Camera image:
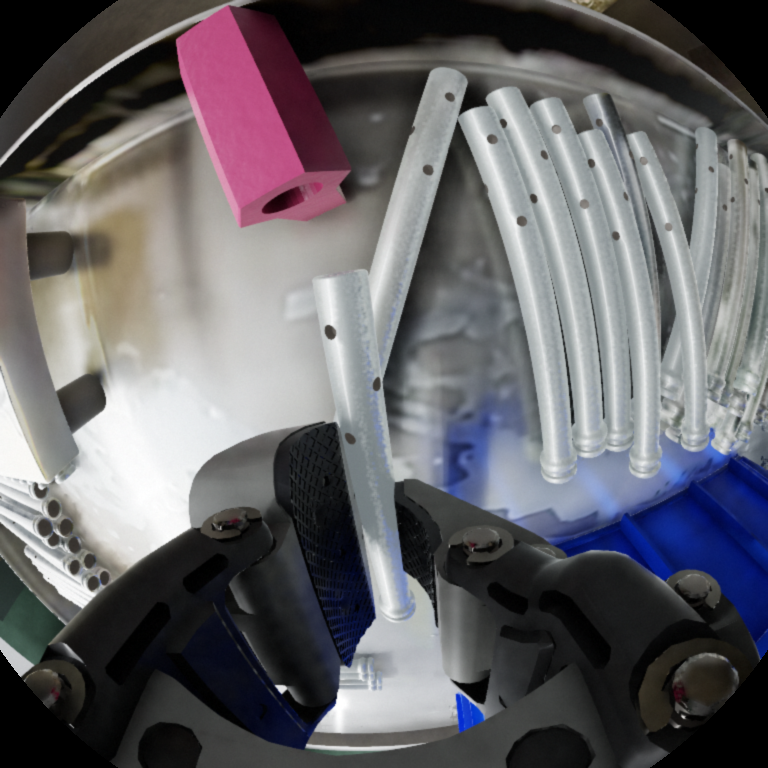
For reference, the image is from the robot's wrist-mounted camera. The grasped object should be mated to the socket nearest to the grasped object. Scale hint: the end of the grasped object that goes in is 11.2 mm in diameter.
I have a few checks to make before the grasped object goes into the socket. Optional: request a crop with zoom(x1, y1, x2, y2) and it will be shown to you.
zoom(140, 140, 520, 520)
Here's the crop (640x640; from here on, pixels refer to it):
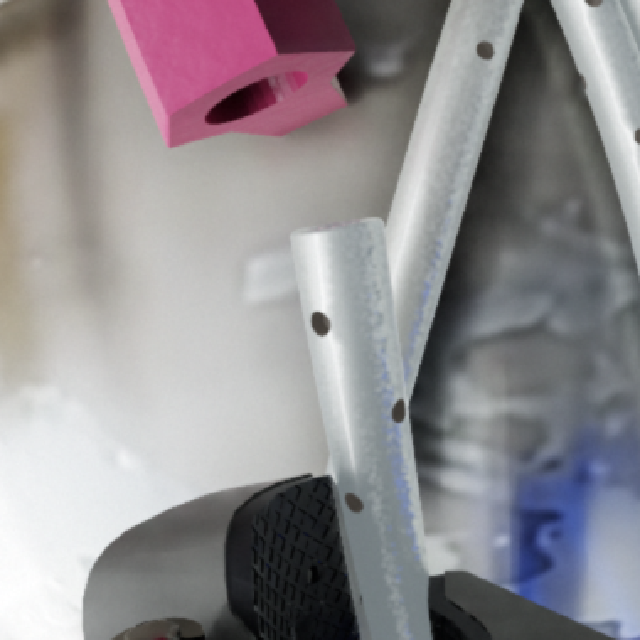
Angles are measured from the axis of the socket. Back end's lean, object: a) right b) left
b
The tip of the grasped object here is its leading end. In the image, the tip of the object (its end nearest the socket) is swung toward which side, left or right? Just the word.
right
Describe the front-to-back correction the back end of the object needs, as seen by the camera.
Leaning toward the camera
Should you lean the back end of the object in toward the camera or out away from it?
toward
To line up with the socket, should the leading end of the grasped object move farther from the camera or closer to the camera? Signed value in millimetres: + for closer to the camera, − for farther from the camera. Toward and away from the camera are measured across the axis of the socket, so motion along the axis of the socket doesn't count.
0.2
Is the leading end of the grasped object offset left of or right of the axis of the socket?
right
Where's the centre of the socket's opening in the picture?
[256, 98]
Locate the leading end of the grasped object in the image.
[336, 223]
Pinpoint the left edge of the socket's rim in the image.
[206, 122]
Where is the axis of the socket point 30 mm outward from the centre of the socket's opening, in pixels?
[356, 322]
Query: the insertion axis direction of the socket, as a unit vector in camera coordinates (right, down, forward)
[-0.38, -0.85, -0.36]
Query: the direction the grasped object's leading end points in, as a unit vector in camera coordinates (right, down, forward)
[-0.12, -0.91, -0.40]
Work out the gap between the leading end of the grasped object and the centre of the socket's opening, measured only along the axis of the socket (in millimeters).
18.1 mm
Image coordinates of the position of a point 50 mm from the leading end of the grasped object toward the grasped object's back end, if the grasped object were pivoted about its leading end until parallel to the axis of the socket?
[478, 548]
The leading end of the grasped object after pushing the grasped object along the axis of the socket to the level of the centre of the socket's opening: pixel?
[276, 89]
